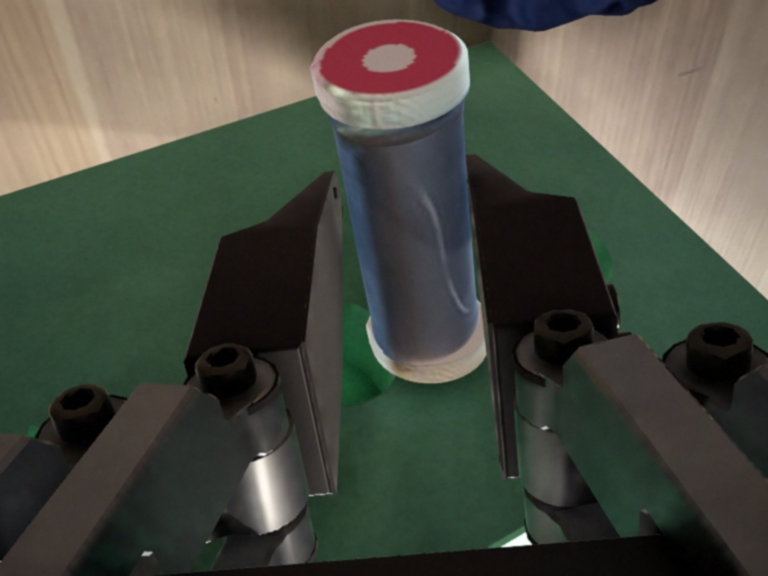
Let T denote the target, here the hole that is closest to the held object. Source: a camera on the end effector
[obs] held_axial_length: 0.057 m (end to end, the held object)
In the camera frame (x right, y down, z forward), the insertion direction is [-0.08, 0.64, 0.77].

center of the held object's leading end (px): (429, 342)
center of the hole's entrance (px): (334, 352)
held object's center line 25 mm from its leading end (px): (418, 233)
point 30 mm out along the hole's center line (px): (342, 240)
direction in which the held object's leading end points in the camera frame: [0.10, 0.71, 0.69]
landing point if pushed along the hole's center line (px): (423, 374)
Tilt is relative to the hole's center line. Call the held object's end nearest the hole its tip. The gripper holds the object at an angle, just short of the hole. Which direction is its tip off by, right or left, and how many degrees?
Right, 11.3 degrees
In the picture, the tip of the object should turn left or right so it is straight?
left
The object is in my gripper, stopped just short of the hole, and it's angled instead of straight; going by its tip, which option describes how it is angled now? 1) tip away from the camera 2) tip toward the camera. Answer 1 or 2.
2
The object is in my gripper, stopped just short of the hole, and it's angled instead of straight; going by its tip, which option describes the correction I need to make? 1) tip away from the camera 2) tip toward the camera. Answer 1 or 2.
1
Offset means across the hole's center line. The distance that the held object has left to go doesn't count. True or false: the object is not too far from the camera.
True
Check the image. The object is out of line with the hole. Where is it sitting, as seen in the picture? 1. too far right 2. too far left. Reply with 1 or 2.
1
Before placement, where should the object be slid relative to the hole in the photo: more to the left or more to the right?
It should be slid more to the left.
